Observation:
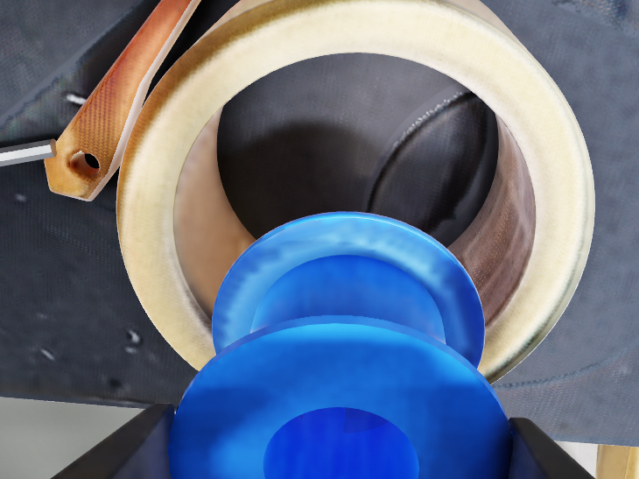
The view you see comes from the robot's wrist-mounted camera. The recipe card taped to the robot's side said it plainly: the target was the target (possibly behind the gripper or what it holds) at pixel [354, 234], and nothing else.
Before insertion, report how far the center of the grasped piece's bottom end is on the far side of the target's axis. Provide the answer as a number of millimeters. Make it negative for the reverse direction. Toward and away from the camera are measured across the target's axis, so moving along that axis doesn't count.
6
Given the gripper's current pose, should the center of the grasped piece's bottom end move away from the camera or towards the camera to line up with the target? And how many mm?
Towards, 6 mm
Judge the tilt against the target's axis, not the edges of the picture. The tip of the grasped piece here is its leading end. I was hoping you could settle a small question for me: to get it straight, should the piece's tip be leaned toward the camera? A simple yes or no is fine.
No
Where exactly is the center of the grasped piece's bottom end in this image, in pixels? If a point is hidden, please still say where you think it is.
[348, 332]
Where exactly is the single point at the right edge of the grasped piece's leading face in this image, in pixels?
[484, 338]
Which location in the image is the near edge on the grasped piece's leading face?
[353, 210]
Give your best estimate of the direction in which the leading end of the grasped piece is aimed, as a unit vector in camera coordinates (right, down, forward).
[0.03, -0.41, 0.91]
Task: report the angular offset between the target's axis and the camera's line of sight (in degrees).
26 degrees
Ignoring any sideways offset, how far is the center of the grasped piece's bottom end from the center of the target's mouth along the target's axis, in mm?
29 mm
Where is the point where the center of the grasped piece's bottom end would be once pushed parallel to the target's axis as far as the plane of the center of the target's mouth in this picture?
[351, 259]
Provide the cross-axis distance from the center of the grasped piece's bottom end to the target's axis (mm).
6 mm
